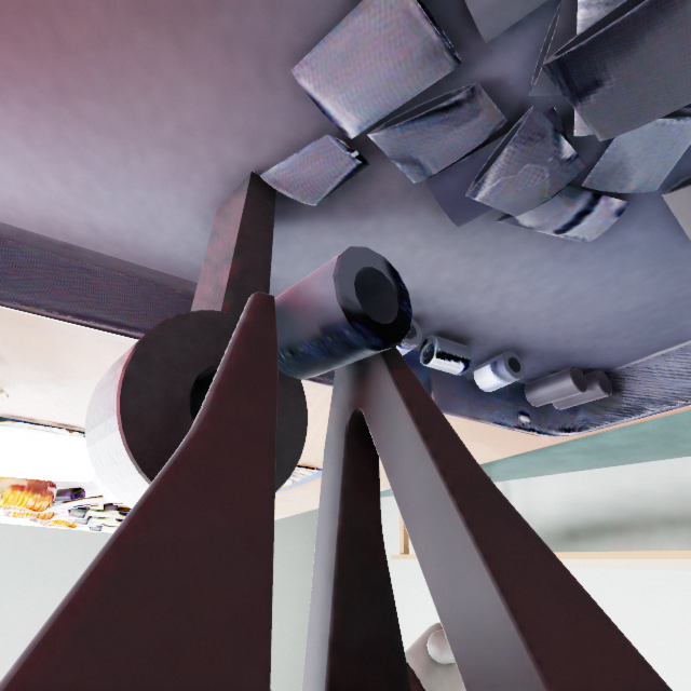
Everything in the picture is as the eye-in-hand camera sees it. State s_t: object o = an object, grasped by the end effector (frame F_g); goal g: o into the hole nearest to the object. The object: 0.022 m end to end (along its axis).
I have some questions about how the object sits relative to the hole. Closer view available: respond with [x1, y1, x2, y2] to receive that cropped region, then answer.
[70, 160, 440, 530]
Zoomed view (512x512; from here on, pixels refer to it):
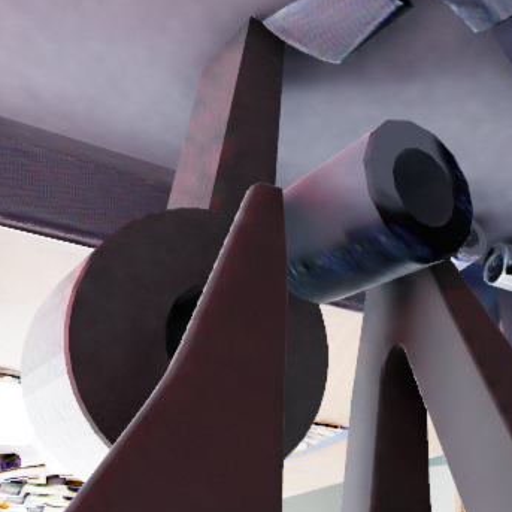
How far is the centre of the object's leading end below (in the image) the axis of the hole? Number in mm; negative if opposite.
-6.1
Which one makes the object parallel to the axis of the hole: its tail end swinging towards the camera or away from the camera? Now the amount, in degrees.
Away, 4°
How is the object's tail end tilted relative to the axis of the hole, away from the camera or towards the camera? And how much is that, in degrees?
Towards, 4°
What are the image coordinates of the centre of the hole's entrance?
(219, 337)
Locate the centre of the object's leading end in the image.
(311, 245)
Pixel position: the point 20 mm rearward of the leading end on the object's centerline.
(412, 190)
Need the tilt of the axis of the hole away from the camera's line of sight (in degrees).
31°
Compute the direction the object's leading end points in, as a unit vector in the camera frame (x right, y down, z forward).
[-0.64, 0.29, 0.72]
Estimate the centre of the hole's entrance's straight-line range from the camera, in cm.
10.3 cm
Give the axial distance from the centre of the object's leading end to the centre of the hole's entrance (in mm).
31.1 mm
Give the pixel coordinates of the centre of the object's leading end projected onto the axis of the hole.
(334, 285)
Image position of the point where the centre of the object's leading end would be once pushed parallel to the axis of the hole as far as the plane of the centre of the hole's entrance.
(200, 307)
